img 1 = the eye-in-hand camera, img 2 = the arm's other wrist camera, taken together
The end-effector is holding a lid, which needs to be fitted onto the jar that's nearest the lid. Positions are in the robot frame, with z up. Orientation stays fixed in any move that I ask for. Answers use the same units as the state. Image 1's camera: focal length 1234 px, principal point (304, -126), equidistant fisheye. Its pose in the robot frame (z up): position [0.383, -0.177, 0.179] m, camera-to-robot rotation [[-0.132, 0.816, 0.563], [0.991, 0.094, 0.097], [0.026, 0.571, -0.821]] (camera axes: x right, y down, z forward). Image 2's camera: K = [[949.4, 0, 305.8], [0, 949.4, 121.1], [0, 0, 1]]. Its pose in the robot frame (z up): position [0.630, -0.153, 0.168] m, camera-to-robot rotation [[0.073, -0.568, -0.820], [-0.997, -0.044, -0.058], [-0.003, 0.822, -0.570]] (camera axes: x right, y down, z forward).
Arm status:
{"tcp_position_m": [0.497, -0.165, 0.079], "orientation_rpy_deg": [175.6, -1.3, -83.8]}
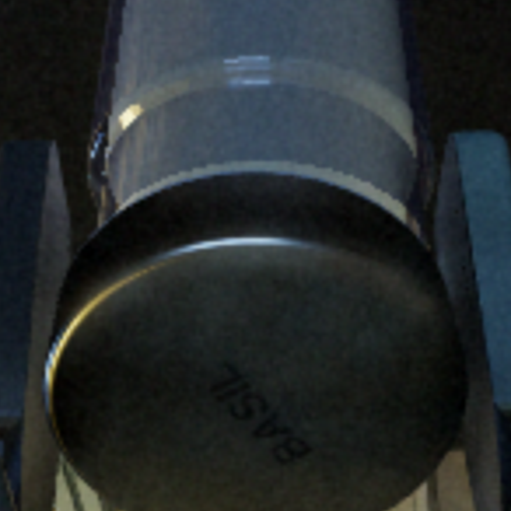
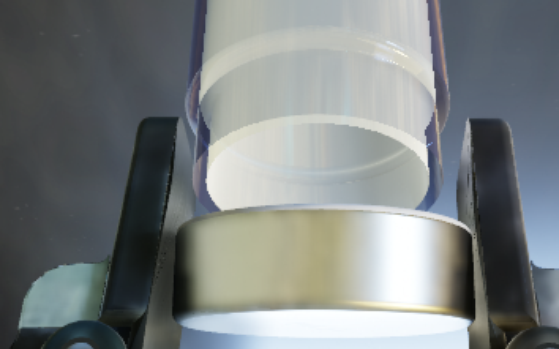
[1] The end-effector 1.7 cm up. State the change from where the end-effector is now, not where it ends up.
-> [0.000, 0.000, 0.017]
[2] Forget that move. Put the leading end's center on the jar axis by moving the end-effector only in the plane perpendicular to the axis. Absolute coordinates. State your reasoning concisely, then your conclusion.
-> Now at [0.497, -0.165, 0.079]
Move by [0.000, 0.001, 0.000]
x: 0.497 + 0.000 = 0.497
y: -0.165 + 0.001 = -0.164
z: 0.079 + 0.000 = 0.079
Final answer: [0.497, -0.164, 0.079]
